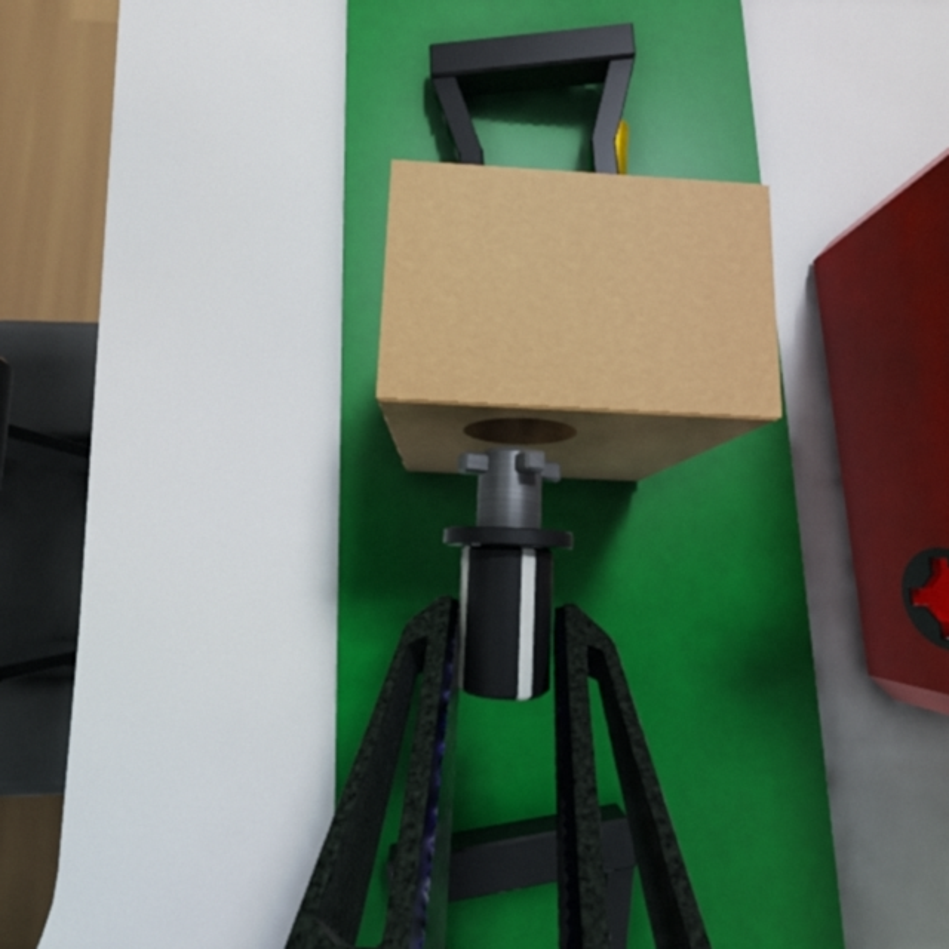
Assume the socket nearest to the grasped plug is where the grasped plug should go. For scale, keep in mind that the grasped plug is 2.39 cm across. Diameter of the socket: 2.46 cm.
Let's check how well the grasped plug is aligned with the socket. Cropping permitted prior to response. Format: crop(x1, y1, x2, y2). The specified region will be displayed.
crop(260, 260, 770, 770)
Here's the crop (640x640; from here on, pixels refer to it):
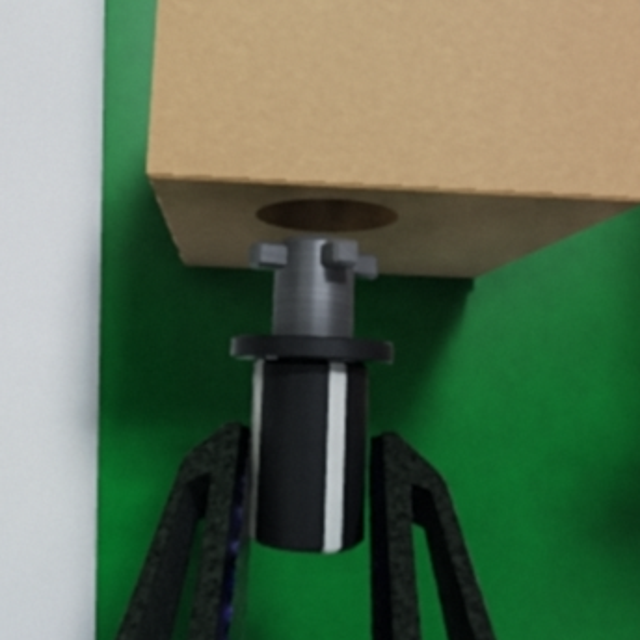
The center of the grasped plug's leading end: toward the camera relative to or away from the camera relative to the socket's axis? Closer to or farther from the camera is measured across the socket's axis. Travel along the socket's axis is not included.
Toward
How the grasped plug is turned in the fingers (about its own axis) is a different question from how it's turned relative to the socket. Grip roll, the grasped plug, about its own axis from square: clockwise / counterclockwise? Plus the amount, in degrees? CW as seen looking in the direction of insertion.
16° counterclockwise
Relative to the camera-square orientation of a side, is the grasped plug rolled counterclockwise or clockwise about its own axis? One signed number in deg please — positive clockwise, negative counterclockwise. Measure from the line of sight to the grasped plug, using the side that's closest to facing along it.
-19
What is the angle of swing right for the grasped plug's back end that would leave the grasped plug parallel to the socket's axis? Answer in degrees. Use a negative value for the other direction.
0
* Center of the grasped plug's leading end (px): [315, 241]
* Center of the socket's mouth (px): [326, 217]
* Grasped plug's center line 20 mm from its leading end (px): [310, 373]
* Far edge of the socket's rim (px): [325, 232]
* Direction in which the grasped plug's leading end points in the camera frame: [0.04, -0.99, 0.15]
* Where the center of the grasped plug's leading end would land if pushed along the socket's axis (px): [316, 196]
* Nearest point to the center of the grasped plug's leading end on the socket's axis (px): [325, 257]
